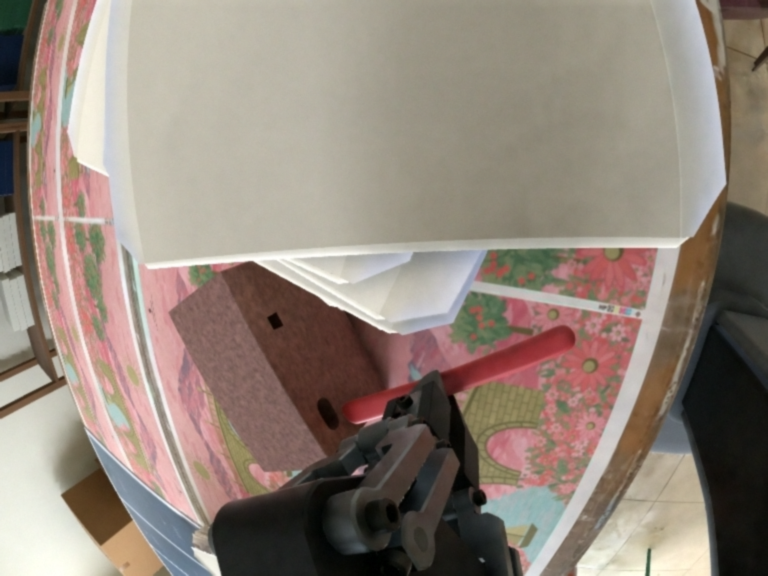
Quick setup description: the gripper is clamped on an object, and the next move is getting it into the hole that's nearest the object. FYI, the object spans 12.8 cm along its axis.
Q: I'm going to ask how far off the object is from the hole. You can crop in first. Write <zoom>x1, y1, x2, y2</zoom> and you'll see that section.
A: <zoom>280, 350, 400, 470</zoom>
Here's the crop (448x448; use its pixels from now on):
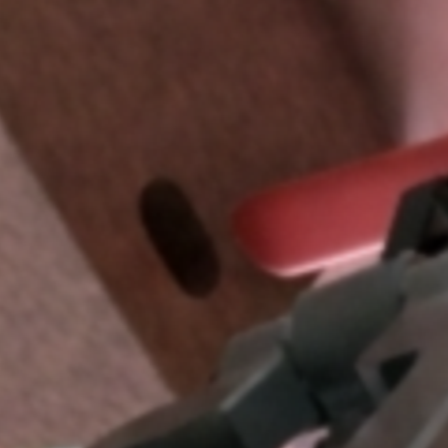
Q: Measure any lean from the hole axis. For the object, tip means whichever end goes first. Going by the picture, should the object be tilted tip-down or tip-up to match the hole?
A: tip-up
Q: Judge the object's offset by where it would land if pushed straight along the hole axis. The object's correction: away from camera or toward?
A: Toward the camera.
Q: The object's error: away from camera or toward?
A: Away from the camera.
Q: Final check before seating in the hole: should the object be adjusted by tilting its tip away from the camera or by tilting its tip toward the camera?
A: It should be adjusted by tilting its tip 5° toward the camera.
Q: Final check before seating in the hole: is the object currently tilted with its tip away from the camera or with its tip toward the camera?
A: It is tilted with its tip 5° away from the camera.
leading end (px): (243, 243)
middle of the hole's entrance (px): (180, 238)
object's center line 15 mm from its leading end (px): (315, 222)
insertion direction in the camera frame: [-0.82, 0.36, 0.45]
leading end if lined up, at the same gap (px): (201, 233)
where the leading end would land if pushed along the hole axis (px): (223, 247)
